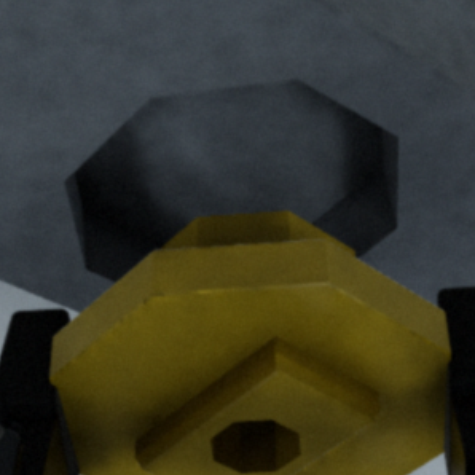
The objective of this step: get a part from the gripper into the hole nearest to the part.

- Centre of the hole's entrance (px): (236, 205)
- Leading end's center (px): (250, 285)
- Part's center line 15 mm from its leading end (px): (253, 373)
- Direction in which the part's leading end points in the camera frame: [-0.02, -0.75, 0.66]
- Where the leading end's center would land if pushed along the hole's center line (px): (237, 193)

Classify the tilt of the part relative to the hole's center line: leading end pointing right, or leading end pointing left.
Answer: Right

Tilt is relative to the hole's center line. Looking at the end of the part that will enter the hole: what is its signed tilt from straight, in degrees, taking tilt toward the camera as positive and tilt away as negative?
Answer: -4°

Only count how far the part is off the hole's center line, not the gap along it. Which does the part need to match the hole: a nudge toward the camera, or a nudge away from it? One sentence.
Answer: It needs a nudge away from the camera.
